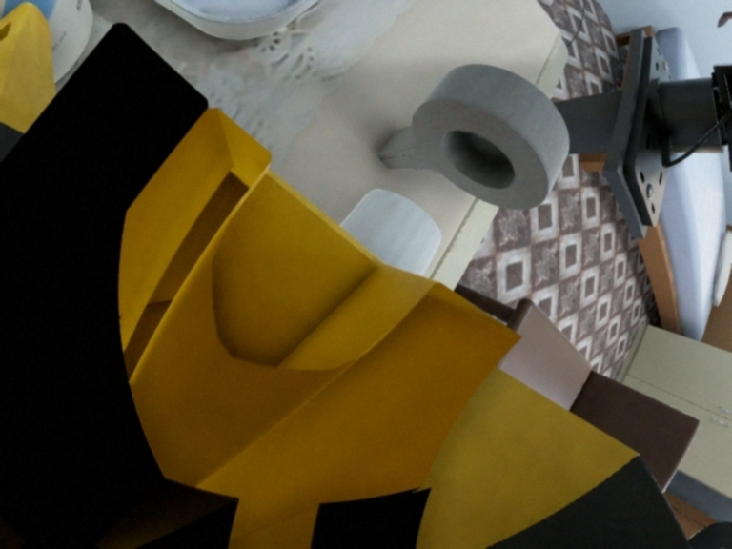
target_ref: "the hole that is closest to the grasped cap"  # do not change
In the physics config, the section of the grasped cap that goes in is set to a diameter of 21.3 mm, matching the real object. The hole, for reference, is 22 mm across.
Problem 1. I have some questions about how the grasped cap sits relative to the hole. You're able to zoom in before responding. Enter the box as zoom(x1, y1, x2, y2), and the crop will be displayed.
zoom(320, 20, 640, 340)
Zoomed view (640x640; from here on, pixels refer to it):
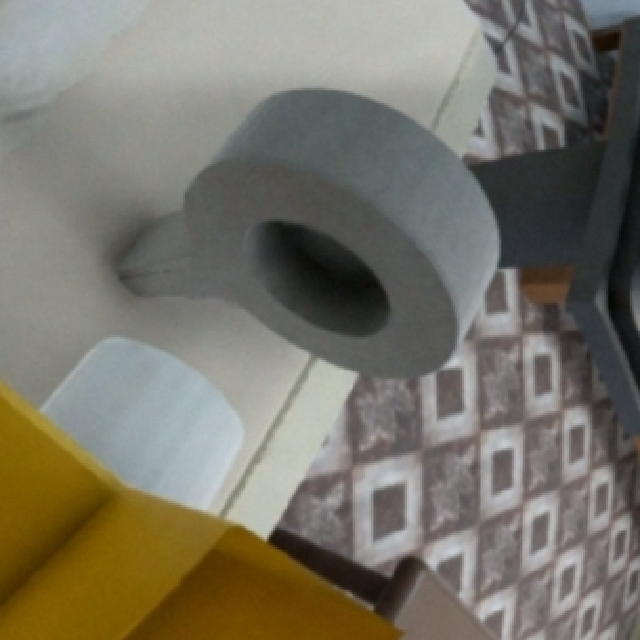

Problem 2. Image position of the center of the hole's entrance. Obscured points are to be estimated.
(314, 281)

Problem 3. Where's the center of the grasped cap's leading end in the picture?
(170, 391)

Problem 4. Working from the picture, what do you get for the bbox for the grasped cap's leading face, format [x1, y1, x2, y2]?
[97, 332, 247, 444]

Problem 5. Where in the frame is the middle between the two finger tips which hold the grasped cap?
(30, 562)

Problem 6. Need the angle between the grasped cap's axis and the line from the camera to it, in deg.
68.4°

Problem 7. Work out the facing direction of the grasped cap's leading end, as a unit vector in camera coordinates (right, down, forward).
[0.55, -0.82, 0.16]

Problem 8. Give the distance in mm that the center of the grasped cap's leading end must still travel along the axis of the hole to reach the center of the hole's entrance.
25.4 mm

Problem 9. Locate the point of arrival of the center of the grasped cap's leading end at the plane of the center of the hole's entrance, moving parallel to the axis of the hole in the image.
(277, 237)

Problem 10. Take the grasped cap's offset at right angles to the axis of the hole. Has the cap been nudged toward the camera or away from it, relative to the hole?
Toward it

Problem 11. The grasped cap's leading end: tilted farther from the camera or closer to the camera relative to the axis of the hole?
farther

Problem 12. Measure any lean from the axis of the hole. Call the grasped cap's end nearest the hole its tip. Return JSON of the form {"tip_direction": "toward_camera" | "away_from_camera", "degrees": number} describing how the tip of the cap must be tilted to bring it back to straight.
{"tip_direction": "toward_camera", "degrees": 5.3}
